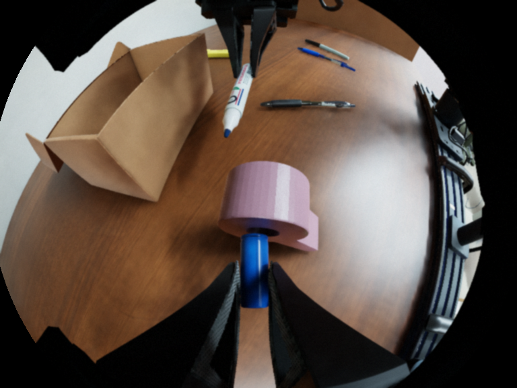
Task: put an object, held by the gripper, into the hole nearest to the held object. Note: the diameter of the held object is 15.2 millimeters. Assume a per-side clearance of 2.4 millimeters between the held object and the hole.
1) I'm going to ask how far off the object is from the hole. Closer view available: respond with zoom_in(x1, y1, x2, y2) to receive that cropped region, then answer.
zoom_in(180, 170, 330, 320)
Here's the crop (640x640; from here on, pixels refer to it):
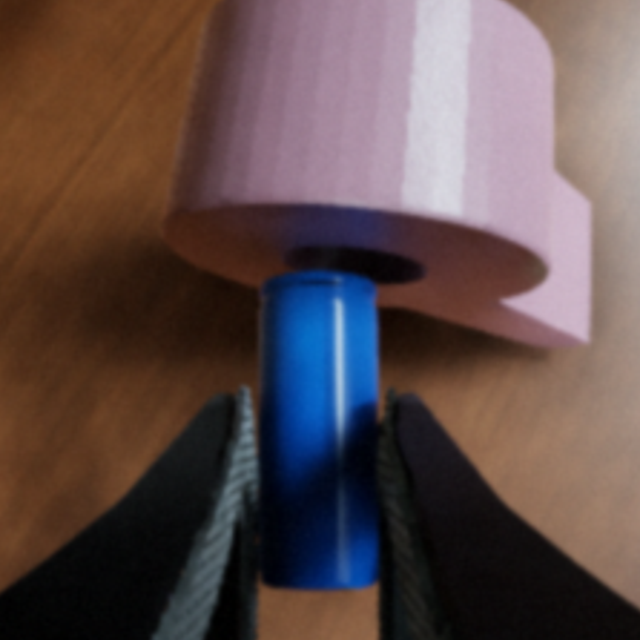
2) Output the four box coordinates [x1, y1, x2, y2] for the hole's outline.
[279, 245, 428, 284]
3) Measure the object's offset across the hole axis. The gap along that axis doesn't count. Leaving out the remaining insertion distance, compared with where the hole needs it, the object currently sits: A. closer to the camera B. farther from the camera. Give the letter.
A
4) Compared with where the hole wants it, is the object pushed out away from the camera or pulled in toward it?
Pulled in
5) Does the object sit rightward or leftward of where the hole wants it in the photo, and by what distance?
Leftward, 4.4 mm
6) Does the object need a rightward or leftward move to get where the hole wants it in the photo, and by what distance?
Rightward, 4.4 mm
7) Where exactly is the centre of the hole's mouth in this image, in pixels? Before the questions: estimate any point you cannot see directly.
(354, 266)
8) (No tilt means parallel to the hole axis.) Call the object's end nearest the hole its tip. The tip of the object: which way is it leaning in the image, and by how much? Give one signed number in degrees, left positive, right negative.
7°
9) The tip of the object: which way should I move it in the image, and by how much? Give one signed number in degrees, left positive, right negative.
-7°
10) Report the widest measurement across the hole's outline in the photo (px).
149 px
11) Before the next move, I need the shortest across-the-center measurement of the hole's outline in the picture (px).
36 px
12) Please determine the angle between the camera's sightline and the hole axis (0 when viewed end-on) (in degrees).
76°
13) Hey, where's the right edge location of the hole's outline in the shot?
(428, 274)
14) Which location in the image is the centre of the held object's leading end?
(317, 288)
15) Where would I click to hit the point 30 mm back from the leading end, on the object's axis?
(318, 522)
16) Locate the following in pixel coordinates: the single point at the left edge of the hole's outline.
(279, 258)
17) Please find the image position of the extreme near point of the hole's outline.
(357, 247)
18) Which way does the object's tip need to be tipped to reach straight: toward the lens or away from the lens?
Toward the lens, by 4°.
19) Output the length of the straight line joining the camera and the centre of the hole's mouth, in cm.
10.6 cm
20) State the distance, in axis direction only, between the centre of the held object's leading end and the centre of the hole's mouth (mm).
4.0 mm
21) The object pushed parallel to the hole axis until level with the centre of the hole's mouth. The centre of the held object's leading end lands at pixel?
(321, 258)
